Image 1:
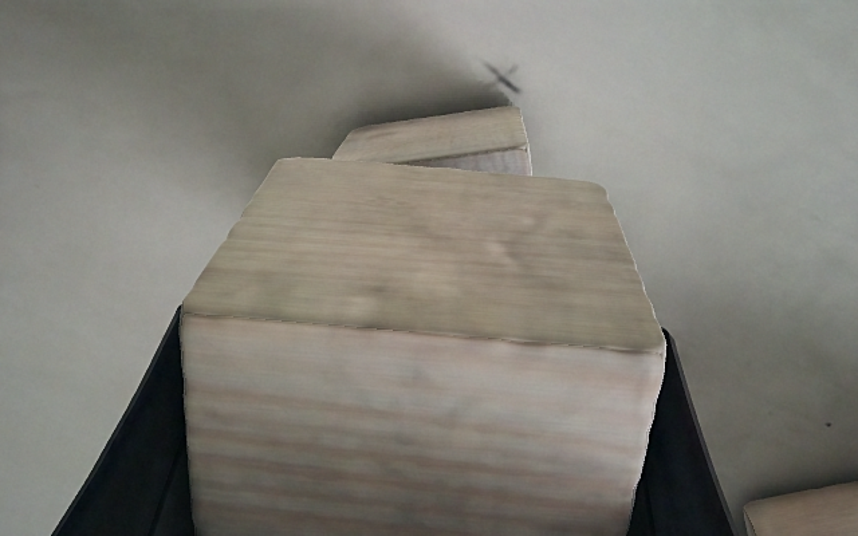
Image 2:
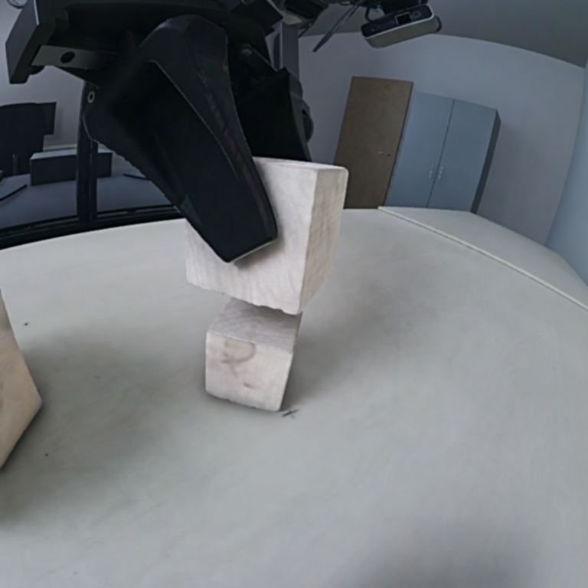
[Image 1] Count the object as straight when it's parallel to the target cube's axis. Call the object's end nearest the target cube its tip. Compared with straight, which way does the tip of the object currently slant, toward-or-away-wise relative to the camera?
Toward the camera
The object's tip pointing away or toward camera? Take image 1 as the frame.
toward
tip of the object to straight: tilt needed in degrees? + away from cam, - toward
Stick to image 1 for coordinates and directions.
+5°
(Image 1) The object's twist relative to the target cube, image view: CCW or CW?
CW
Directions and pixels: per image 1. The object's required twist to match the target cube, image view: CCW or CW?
CCW
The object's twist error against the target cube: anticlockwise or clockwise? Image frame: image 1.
The twist error is clockwise.
